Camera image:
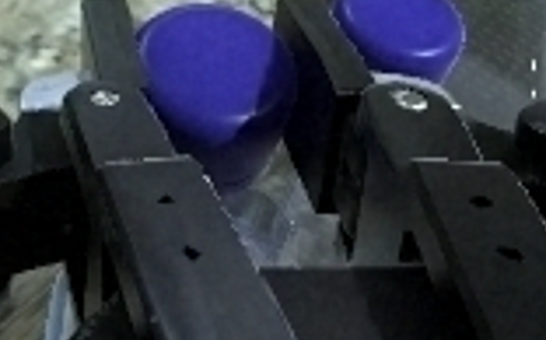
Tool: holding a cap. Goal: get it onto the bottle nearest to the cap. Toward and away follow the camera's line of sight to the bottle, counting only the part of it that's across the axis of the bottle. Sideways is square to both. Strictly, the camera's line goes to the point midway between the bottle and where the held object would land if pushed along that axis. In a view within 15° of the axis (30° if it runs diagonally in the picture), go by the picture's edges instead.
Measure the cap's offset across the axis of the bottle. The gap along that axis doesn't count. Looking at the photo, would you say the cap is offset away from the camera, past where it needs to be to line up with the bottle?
Yes

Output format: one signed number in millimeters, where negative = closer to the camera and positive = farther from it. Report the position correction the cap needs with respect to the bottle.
-9.2

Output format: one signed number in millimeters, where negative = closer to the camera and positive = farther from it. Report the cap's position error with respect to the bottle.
9.2

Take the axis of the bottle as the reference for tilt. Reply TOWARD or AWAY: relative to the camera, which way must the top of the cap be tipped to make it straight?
AWAY

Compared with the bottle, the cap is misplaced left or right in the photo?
Left

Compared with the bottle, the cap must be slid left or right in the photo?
Right

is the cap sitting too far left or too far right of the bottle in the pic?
too far left
